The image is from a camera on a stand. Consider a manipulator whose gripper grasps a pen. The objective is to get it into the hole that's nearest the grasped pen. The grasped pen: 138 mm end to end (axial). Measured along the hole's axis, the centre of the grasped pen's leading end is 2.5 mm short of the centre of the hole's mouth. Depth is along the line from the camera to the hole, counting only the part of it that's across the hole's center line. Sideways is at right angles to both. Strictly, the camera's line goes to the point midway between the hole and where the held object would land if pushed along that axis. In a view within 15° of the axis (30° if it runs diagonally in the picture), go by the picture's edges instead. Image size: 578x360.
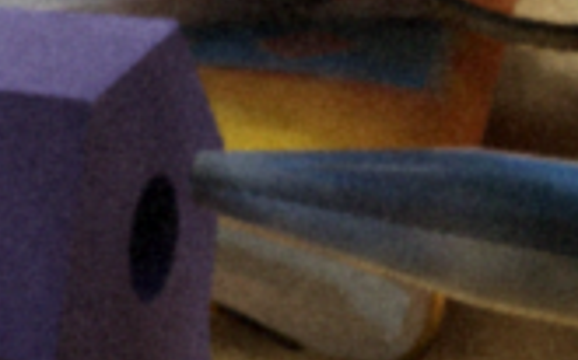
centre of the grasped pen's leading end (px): (198, 178)

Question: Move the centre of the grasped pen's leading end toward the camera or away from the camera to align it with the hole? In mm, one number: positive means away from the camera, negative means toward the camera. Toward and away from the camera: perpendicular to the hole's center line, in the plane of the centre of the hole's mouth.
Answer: -1.1

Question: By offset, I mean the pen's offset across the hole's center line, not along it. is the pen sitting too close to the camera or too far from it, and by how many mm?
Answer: too far from the camera, 1.1 mm
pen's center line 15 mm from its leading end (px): (404, 210)
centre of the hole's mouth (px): (154, 237)
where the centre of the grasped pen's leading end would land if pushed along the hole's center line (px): (168, 173)
